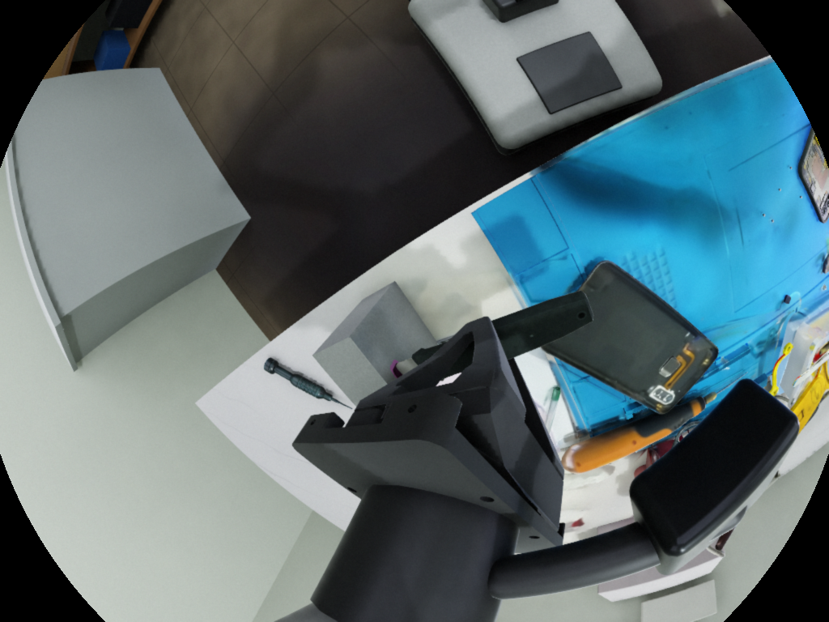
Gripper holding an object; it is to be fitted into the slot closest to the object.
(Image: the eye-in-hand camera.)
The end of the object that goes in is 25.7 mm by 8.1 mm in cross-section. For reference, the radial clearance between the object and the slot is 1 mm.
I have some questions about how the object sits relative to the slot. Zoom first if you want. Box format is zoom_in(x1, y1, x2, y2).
zoom_in(330, 230, 560, 460)
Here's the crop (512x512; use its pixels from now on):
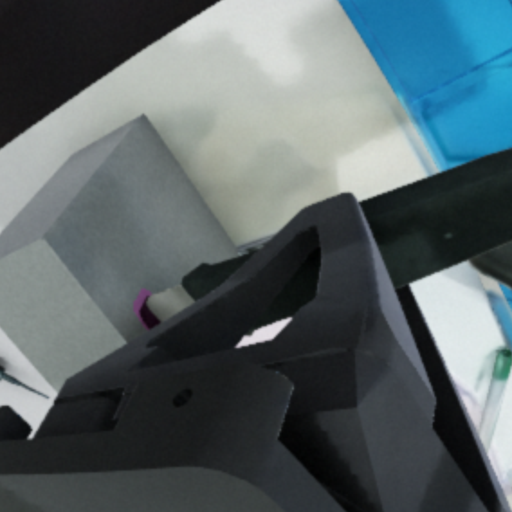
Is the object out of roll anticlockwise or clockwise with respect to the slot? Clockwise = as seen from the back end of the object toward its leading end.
Anticlockwise
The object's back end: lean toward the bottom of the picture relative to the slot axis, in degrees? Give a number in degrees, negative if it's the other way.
1
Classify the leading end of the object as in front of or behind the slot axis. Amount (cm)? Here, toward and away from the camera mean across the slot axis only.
In front, 0.44 cm
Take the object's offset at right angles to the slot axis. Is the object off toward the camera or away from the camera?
toward the camera
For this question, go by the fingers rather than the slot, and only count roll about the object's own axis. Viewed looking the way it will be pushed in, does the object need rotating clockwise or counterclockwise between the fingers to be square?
clockwise
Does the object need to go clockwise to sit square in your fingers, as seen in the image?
Yes
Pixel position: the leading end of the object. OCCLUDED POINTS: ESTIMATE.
(162, 322)
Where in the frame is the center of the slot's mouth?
(169, 336)
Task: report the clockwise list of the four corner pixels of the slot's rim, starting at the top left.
(148, 292), (198, 357), (190, 379), (137, 314)
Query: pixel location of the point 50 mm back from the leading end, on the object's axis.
(313, 270)
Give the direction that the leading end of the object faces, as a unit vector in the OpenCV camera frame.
[-0.79, 0.37, 0.49]
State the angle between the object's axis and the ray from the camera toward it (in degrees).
54 degrees
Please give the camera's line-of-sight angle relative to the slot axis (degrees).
55 degrees
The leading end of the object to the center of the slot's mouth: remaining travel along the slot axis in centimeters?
0.24 cm
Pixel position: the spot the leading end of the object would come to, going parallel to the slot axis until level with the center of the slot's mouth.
(156, 324)
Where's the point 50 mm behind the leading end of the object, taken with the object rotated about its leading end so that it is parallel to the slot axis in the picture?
(314, 267)
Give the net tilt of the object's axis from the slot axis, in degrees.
2 degrees
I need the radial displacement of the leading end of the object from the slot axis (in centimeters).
0.65 cm
